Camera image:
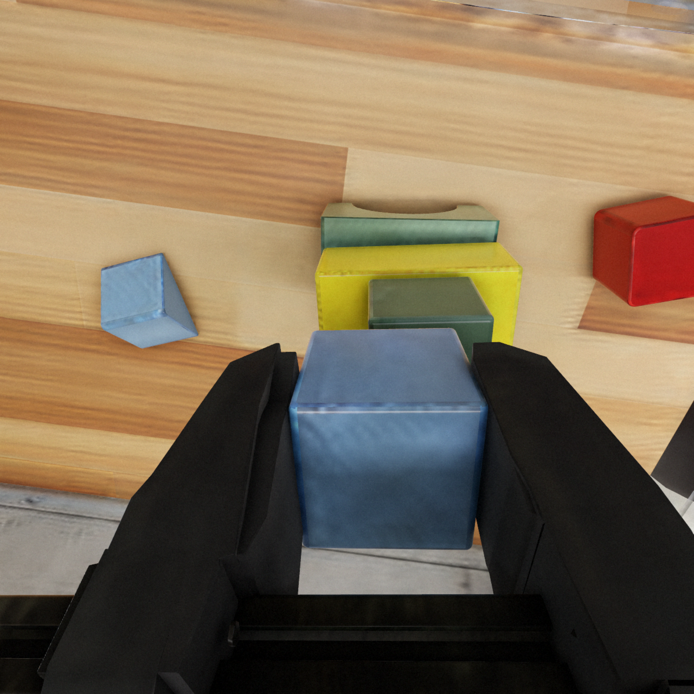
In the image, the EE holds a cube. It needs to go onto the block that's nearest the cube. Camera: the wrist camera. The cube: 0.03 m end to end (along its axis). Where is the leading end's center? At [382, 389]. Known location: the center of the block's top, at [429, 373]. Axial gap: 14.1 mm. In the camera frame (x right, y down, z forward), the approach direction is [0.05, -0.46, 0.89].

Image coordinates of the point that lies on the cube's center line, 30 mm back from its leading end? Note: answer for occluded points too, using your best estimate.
[387, 484]
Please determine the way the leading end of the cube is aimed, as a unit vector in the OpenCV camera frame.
[0.04, -0.41, 0.91]
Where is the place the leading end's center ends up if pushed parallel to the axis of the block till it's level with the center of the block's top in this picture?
[381, 357]
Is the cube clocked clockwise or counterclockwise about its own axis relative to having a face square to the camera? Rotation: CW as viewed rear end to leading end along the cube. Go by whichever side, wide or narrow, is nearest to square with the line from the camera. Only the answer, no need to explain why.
Clockwise
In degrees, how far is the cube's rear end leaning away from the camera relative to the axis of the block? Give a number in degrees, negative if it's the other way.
-3
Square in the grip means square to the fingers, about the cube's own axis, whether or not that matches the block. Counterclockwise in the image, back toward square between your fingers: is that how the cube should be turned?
Yes
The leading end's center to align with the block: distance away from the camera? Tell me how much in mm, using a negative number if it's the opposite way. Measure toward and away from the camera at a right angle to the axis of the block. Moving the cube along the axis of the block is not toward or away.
+6
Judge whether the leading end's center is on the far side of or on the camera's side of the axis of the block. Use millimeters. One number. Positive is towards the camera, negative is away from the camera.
+6
